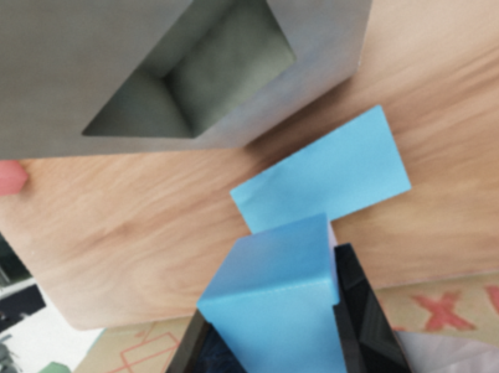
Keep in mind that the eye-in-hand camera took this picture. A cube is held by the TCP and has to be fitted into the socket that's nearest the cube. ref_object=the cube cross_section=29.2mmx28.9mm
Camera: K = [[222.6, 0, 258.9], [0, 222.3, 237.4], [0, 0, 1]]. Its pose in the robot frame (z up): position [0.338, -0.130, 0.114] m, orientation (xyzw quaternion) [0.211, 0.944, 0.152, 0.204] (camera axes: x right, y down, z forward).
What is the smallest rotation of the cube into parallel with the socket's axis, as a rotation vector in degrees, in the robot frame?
[8, 0, 6]

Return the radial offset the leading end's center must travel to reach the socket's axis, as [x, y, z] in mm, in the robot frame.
[-4.7, 0.0, 0.2]

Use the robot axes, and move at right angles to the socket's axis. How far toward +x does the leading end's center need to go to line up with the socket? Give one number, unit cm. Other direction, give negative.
-0.47
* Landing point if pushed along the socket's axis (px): [190, 106]

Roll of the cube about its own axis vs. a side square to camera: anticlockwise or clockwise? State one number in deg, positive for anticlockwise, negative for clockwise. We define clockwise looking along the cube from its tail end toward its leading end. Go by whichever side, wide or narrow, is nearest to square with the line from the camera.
25
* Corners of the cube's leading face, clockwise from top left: [236, 238], [326, 210], [330, 279], [192, 305]
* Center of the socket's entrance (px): [205, 91]

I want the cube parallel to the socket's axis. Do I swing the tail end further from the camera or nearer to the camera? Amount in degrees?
10° nearer

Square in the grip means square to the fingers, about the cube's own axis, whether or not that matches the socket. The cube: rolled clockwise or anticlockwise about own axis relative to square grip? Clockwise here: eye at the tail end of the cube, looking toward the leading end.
Anticlockwise
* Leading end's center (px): [267, 251]

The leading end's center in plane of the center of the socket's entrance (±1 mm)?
No
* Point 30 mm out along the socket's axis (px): [273, 223]

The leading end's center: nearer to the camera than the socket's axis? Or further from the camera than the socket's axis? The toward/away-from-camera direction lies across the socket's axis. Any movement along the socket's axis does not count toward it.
Further

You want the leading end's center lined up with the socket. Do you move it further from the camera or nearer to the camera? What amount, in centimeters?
0.21 cm nearer

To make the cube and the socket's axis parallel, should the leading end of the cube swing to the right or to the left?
Left
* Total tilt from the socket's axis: 10°
